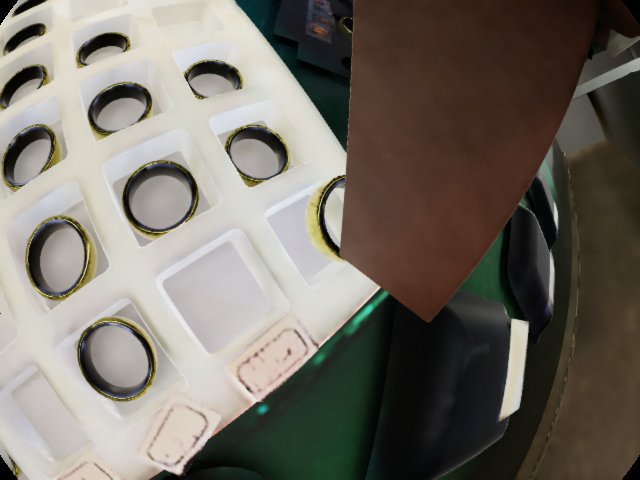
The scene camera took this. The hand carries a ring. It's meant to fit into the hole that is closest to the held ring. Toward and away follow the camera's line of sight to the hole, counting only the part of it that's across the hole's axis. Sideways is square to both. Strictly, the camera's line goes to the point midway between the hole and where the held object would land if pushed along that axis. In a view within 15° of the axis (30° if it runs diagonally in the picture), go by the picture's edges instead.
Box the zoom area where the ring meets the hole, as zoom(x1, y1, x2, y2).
zoom(220, 100, 450, 330)
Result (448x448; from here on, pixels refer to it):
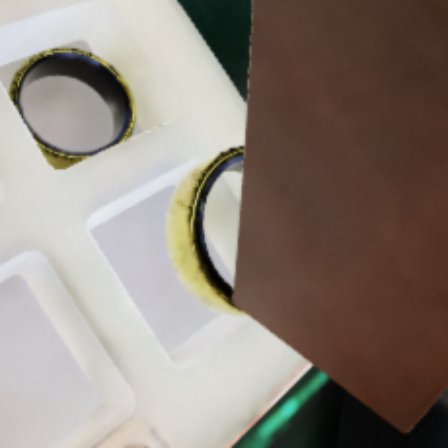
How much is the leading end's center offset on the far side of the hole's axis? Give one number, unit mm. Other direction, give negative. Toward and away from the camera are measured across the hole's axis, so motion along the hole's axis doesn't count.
0
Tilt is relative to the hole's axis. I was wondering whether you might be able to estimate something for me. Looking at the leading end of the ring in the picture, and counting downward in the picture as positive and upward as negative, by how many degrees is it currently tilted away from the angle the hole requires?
-7.4°
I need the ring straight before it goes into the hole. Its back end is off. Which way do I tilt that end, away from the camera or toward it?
Away from the camera.
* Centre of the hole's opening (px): (194, 255)
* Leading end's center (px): (235, 235)
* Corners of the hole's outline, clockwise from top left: (83, 220), (207, 153), (286, 283), (179, 373)
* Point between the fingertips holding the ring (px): (363, 312)
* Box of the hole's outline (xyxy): [83, 153, 286, 373]
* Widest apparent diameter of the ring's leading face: 162 px
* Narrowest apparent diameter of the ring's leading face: 131 px
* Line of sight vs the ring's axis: 35.7°
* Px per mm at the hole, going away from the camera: 5.1
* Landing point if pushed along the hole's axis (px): (195, 255)
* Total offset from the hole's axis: 0 mm
